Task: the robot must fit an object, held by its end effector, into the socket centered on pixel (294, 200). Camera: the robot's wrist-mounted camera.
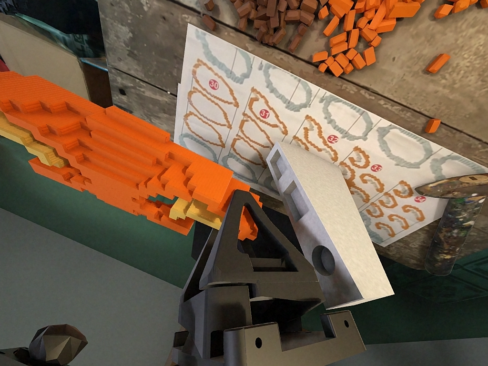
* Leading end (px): (258, 220)
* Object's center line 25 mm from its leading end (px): (234, 209)
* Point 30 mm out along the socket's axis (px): (270, 196)
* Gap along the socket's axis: 40.4 mm
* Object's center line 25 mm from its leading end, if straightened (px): (233, 218)
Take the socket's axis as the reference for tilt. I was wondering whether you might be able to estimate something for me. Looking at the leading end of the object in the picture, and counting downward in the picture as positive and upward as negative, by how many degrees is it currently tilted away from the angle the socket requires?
+18°
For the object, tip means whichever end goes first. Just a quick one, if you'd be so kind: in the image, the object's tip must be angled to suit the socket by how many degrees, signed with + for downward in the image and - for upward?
-18°
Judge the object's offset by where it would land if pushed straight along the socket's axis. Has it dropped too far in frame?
Yes
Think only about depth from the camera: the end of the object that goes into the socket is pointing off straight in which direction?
Toward the camera
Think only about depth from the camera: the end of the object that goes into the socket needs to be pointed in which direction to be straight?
Away from the camera
